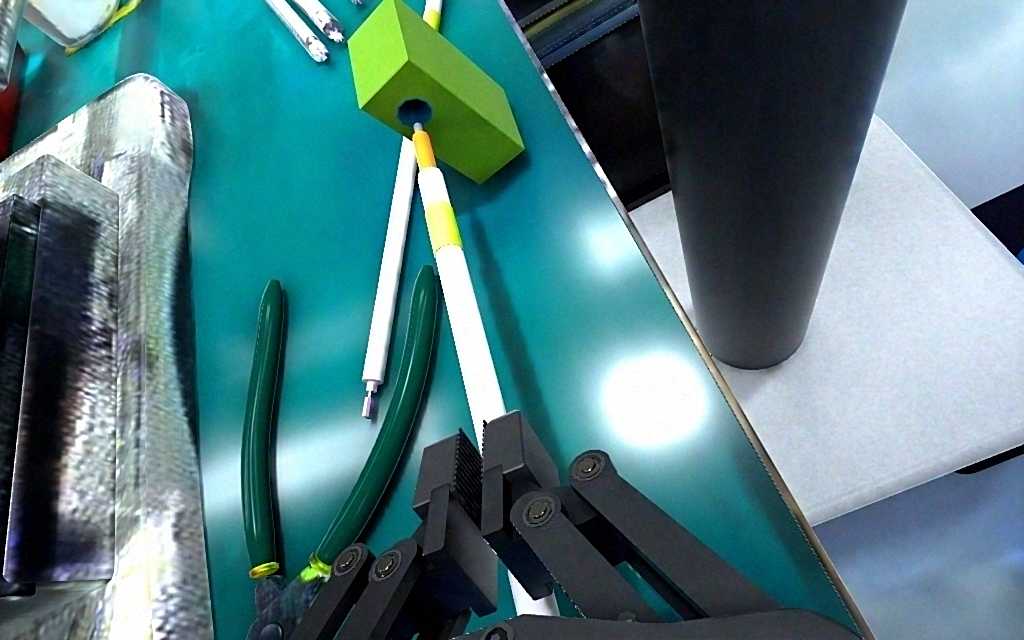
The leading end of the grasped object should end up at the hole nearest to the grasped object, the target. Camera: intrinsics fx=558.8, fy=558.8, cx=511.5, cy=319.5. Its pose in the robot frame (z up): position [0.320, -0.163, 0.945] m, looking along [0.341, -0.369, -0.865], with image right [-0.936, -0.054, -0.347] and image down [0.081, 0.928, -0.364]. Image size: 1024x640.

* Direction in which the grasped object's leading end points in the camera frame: [-0.24, -0.81, 0.54]
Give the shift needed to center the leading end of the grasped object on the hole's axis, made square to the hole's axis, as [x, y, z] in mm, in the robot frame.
[-1.2, -0.4, 3.6]
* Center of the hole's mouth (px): [414, 113]
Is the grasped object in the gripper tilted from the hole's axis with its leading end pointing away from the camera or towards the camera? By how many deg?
Away, 6 degrees
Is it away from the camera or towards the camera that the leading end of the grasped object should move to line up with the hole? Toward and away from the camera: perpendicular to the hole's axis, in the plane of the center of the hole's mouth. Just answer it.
Towards
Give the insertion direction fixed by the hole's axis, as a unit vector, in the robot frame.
[0.32, -0.95, 0.00]
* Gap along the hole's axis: 1.5 mm
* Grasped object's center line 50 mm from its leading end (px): [444, 235]
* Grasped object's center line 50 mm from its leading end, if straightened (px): [446, 245]
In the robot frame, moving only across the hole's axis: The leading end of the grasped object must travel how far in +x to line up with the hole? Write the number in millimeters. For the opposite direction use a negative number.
-1.2
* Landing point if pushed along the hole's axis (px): [416, 122]
